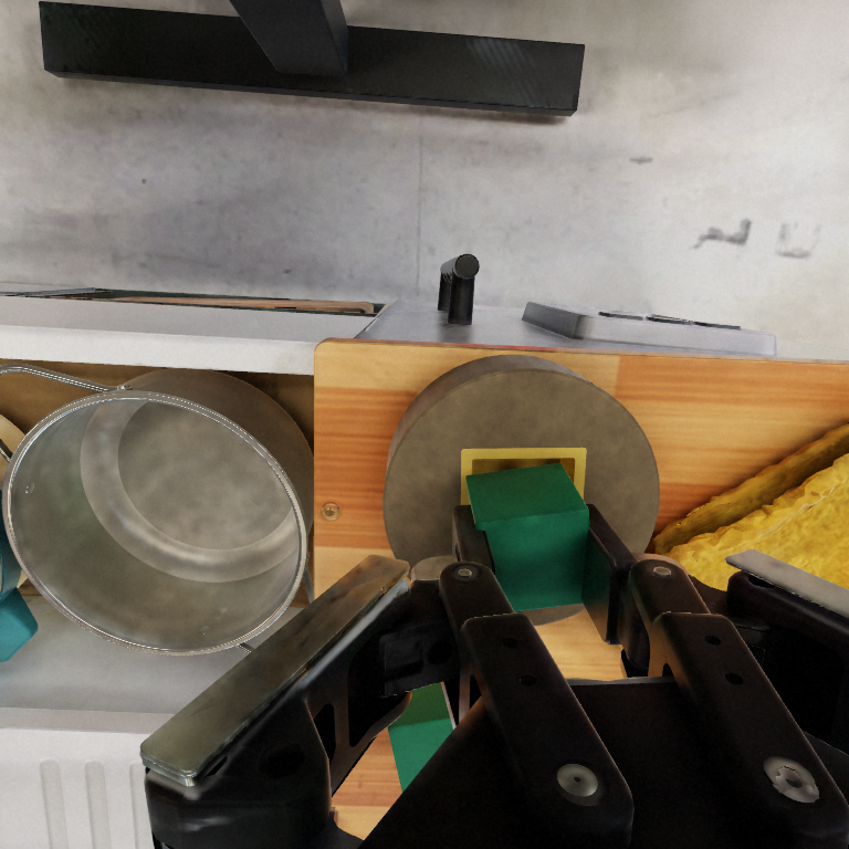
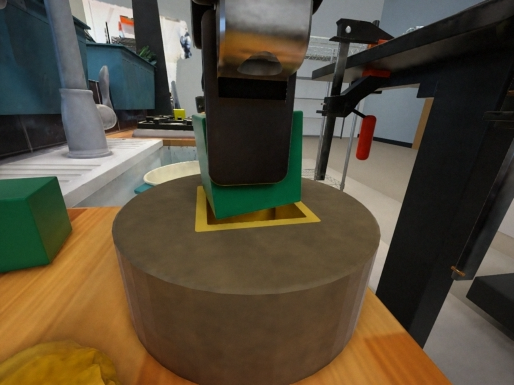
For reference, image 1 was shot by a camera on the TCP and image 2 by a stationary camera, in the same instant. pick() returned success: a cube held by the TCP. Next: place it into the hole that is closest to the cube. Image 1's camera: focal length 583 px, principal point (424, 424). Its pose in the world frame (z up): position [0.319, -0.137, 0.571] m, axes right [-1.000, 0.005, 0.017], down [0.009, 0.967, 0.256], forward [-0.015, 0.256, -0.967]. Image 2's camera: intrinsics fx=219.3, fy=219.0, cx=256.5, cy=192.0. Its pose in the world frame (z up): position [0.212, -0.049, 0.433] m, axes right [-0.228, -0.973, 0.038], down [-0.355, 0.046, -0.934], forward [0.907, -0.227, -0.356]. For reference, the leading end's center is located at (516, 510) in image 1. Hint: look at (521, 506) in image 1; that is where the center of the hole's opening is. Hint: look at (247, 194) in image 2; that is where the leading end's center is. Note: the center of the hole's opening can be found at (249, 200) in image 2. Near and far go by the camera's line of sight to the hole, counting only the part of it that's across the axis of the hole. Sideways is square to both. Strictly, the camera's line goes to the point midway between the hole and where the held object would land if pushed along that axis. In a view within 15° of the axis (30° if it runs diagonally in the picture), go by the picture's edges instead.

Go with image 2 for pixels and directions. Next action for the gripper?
Tilt the cube's tail end 5° right, pivoting on its leading end. Roll it 7° clockwise, as seen from its tail end. Shift the cube 0.9 mm right and 1.6 mm to the near side. Then slide it straight in.
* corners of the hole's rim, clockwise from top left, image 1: (472, 459), (575, 457), (569, 552), (470, 553)
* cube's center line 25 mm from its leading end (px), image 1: (533, 555)
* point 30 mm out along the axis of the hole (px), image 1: (542, 551)
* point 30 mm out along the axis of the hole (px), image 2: (252, 115)
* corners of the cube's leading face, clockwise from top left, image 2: (202, 189), (267, 177), (301, 202), (216, 221)
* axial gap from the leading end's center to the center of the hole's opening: 1.7 mm
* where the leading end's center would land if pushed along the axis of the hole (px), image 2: (247, 199)
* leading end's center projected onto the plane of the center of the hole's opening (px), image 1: (516, 508)
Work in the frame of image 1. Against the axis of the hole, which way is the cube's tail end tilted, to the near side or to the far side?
far side
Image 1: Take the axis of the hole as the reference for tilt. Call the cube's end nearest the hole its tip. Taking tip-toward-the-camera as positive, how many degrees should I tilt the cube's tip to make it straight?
-5 degrees
